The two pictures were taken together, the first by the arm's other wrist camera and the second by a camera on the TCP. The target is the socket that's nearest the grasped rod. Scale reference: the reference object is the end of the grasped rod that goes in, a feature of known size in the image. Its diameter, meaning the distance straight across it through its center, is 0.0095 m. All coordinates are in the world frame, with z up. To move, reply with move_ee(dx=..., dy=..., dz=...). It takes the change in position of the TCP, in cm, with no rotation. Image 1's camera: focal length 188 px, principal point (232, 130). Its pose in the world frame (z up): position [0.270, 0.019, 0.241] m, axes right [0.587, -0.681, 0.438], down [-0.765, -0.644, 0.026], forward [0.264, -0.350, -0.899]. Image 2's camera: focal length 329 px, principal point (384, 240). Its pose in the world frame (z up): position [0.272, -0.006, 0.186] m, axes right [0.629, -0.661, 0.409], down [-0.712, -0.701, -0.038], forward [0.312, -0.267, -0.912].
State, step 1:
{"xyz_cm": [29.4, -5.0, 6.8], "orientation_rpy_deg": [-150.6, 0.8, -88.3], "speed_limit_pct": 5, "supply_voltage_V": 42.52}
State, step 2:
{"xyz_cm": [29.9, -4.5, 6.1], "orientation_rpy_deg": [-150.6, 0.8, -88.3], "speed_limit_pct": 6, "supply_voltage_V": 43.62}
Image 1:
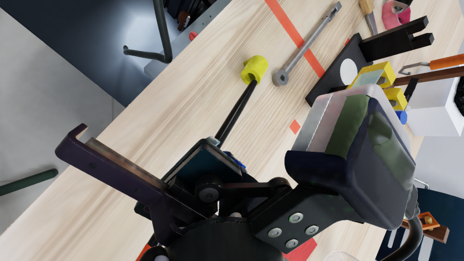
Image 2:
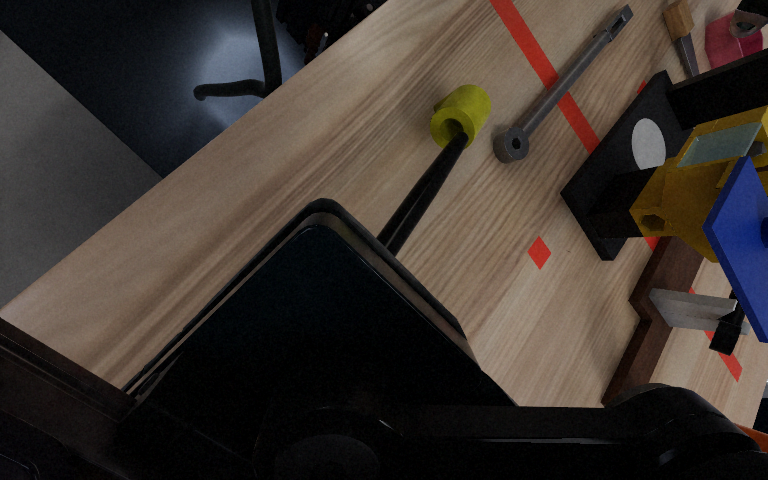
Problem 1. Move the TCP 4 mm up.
move_ee(dx=0.0, dy=0.0, dz=0.4)
